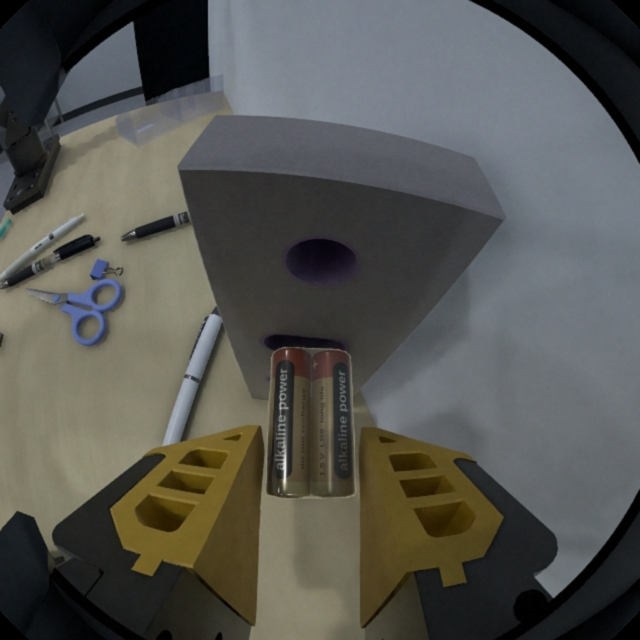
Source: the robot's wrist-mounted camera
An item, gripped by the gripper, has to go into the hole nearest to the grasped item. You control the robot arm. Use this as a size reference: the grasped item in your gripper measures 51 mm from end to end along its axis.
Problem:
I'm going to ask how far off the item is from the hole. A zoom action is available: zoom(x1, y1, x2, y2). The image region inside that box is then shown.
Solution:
zoom(180, 290, 430, 540)
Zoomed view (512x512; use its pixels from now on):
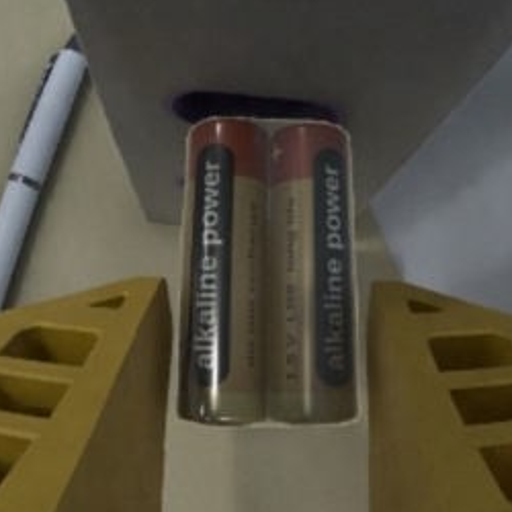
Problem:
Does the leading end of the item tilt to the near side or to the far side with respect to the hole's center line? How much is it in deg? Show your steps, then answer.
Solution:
If it were straight, the item would be seen about 68° from end-on
It's seen about 67° from end-on
Its back end leans 68 - 67 = 1° to the near side, so its leading end points to the far side
So: far side, 1 deg
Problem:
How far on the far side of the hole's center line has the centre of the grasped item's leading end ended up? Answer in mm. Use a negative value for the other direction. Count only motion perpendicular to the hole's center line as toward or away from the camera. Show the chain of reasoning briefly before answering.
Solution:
Leading end at (270, 128), hole at (255, 115)
Gap along the axis ≈ 3.8 mm
Pushed straight in, it lands at (272, 108)
Its miss has a component of 8.0 px to the near side
Scale that way ≈ 2.19 px/mm
Offset = 8.0 / 2.19 = 3.7 mm
So: -3.7
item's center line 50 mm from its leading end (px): (269, 422)
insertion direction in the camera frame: [0.06, -0.88, 0.47]
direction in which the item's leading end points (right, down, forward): [0.00, -0.87, 0.49]
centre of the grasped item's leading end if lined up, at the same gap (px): (253, 134)
